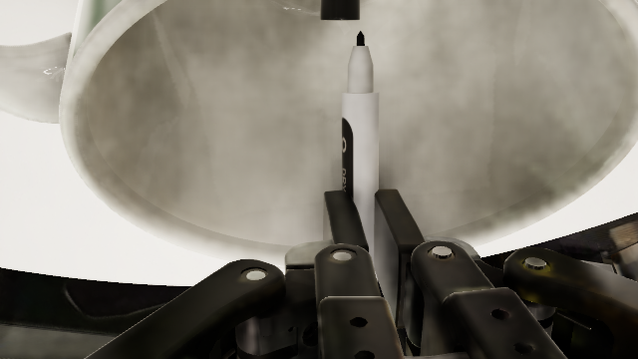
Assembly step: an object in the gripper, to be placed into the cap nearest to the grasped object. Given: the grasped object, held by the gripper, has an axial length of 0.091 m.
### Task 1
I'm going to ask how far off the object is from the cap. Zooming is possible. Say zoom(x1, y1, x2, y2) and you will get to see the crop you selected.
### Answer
zoom(300, 0, 440, 140)
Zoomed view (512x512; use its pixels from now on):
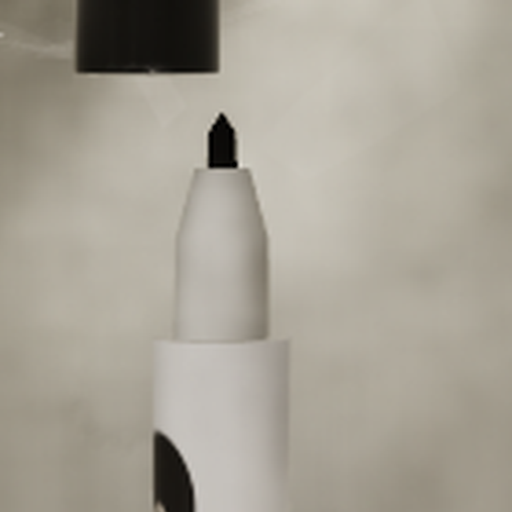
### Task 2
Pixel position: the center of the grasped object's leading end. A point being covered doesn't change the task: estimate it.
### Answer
(222, 110)
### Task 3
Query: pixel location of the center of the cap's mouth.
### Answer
(147, 74)
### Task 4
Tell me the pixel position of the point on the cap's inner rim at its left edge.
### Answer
(93, 74)
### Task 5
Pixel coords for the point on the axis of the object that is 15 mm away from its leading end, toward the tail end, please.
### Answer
(221, 323)
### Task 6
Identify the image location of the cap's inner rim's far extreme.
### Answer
(147, 74)
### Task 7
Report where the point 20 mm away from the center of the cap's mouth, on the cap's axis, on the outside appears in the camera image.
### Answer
(145, 362)
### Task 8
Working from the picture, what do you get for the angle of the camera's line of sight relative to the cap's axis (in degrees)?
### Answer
89
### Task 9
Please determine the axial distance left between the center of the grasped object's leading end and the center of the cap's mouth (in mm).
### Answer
2.5
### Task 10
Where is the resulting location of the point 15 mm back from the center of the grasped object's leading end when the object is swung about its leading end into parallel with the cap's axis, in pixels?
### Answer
(219, 323)
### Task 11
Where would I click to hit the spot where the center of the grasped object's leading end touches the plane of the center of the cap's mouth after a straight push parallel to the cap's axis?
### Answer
(222, 74)
